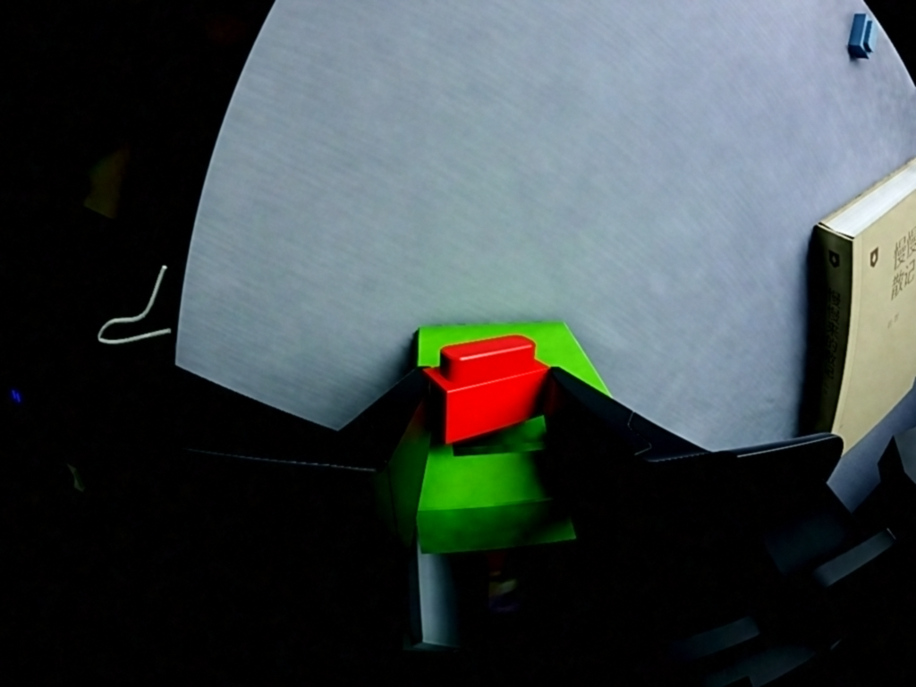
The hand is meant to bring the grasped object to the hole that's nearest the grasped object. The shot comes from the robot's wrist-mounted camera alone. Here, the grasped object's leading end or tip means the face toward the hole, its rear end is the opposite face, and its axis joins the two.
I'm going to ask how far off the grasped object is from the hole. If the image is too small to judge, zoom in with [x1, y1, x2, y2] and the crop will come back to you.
[340, 300, 650, 610]
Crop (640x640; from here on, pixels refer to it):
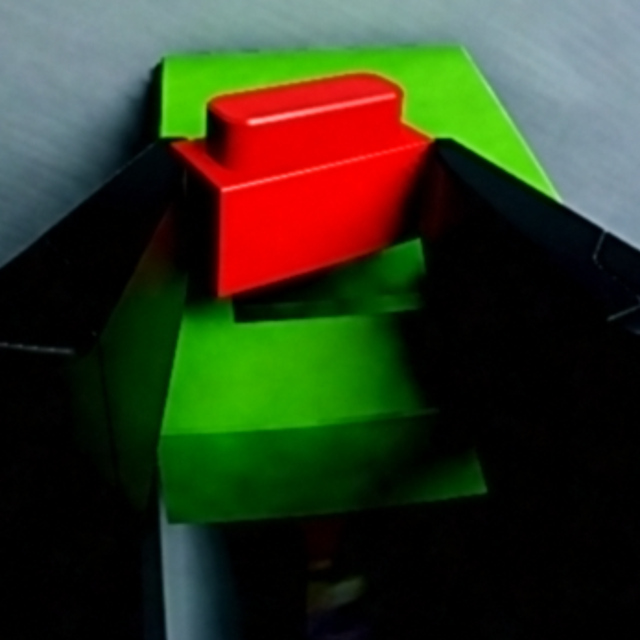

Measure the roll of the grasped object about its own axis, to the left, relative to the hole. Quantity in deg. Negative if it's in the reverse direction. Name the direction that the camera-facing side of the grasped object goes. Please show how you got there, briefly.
Across its leading end, its midline runs from (192, 270) to (392, 215)
Matched to the hole, that would run from (180, 244) to (413, 238)
So it's rolled about 24° to the right
So: -24

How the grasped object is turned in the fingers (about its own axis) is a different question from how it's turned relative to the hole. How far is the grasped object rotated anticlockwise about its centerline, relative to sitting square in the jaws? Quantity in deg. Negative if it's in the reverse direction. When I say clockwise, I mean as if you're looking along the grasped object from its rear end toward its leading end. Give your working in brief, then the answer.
Across its leading end, its midline runs from (192, 270) to (392, 215)
Square in the fingers, that would run from (180, 240) to (414, 241)
So it's rolled about 28° anticlockwise
So: 28

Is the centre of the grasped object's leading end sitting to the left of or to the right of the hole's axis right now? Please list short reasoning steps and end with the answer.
Leading end at (299, 242), hole at (350, 274)
Gap along the axis ≈ 6.0 mm
Pushed straight in, it lands at (297, 273)
Its miss has a component of 52.9 px to the left
Scale that way ≈ 6.99 px/mm
Offset = 52.9 / 6.99 = 7.6 mm
So: left

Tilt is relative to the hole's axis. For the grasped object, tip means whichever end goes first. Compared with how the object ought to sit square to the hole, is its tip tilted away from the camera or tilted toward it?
Toward it

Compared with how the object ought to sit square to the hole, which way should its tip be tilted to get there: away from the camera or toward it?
Away from the camera

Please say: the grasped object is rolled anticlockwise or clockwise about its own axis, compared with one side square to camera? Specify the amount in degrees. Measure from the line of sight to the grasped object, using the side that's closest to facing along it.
anticlockwise, 34 degrees
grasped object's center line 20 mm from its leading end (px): (307, 107)
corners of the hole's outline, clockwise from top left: (227, 244), (449, 229), (480, 302), (234, 323)
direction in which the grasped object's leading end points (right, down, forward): [-0.02, 0.94, 0.34]
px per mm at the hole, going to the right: 7.0
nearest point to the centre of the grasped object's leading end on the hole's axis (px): (353, 242)
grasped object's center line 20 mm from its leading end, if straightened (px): (304, 119)
